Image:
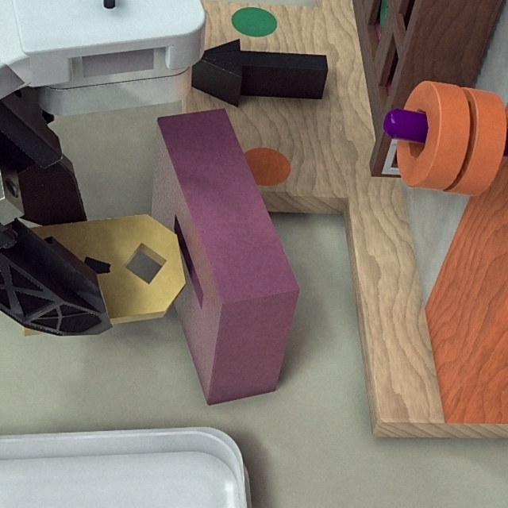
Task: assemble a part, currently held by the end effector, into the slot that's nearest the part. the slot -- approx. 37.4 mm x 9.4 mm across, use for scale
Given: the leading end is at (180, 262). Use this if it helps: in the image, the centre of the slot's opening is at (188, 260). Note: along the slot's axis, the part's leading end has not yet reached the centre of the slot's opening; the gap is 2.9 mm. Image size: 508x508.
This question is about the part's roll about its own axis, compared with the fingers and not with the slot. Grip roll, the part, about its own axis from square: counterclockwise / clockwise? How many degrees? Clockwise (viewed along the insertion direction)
clockwise, 20.2°
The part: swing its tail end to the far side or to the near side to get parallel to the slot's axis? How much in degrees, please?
near side, 0.6°
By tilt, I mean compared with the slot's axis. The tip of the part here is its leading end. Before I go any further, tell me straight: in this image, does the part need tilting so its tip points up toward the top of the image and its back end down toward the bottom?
Yes
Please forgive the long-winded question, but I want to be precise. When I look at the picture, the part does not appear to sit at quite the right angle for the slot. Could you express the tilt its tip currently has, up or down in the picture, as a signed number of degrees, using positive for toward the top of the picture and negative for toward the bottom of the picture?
-2.8°
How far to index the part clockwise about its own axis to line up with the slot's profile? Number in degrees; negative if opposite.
-20.3
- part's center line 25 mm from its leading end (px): (109, 271)
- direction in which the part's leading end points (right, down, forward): [0.96, -0.12, 0.26]
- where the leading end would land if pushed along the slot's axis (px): (188, 260)
